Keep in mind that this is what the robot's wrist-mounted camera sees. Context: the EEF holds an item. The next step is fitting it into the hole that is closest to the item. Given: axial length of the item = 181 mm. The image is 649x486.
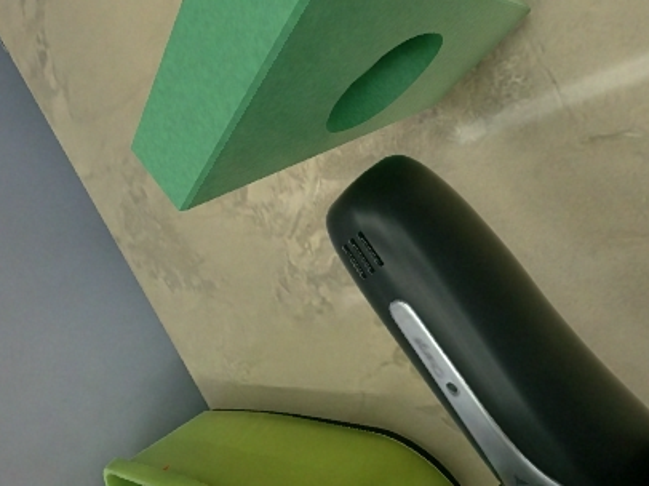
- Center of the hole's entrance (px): (385, 86)
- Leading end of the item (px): (357, 178)
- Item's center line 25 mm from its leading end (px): (424, 256)
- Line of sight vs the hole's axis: 75 degrees
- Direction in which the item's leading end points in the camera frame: [-0.66, -0.75, 0.05]
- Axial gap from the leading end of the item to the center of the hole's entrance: 11.4 mm
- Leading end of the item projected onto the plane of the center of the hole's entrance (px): (328, 143)
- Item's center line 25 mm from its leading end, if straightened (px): (422, 258)
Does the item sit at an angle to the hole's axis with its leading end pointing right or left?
Left
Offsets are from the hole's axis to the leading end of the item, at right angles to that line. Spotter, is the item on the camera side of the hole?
No
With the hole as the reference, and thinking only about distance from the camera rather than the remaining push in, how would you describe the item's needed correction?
Closer to the camera
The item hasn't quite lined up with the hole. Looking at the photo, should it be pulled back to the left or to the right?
It should be pulled back to the right.
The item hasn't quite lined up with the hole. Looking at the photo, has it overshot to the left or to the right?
It has overshot to the left.
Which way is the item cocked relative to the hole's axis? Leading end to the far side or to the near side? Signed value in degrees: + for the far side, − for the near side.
-1
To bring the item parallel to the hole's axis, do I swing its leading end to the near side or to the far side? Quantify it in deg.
1 degree to the far side
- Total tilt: 2 degrees
